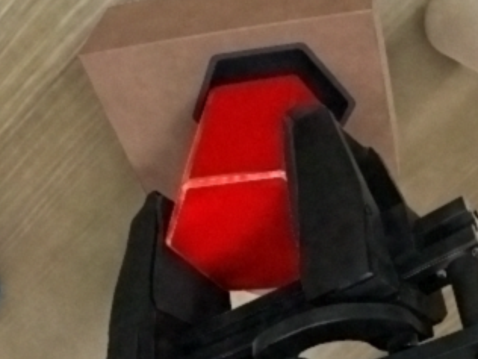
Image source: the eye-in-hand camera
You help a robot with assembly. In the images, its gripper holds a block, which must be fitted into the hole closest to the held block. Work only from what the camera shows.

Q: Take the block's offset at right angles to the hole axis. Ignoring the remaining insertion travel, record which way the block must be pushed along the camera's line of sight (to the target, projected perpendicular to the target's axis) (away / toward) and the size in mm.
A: Toward, 2.3 mm

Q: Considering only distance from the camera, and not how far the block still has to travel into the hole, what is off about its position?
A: It is too far from the camera

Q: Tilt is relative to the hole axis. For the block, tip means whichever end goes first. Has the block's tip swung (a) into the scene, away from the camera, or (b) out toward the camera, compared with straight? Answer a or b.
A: a

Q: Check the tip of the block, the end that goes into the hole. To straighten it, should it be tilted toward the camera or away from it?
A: Toward the camera
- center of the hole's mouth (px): (272, 110)
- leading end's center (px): (266, 136)
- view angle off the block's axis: 37°
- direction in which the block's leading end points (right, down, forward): [0.07, -0.57, 0.82]
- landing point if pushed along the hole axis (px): (270, 116)
